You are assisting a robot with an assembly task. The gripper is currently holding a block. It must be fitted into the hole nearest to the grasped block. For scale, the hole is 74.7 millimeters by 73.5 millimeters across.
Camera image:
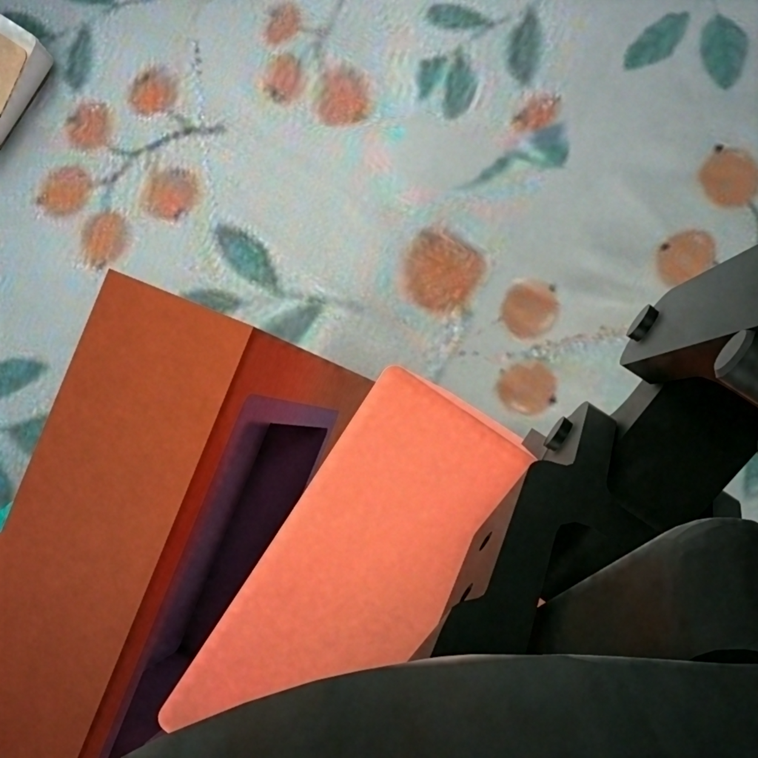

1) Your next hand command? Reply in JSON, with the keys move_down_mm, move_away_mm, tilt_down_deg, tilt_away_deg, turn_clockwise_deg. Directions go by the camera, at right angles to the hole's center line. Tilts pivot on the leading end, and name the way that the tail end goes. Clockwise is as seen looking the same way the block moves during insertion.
{"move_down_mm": 17.4, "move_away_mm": 30.1, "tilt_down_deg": -12, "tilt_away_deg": -1, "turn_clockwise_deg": 1}
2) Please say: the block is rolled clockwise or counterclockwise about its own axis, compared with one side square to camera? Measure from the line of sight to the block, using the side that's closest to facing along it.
Counterclockwise
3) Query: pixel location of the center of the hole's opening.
(235, 571)
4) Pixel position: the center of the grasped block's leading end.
(322, 520)
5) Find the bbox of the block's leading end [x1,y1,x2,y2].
[148, 359, 440, 720]
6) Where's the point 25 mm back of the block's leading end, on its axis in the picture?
(424, 595)
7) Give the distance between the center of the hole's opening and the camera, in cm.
20.3 cm
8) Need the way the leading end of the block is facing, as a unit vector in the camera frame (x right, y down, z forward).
[-0.81, -0.55, 0.20]
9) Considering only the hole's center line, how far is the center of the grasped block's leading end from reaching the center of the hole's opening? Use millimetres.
19.4 mm
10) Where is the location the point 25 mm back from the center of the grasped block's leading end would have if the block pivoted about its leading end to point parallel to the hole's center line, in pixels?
(436, 571)
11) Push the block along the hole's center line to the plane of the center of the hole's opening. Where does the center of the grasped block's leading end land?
(237, 483)
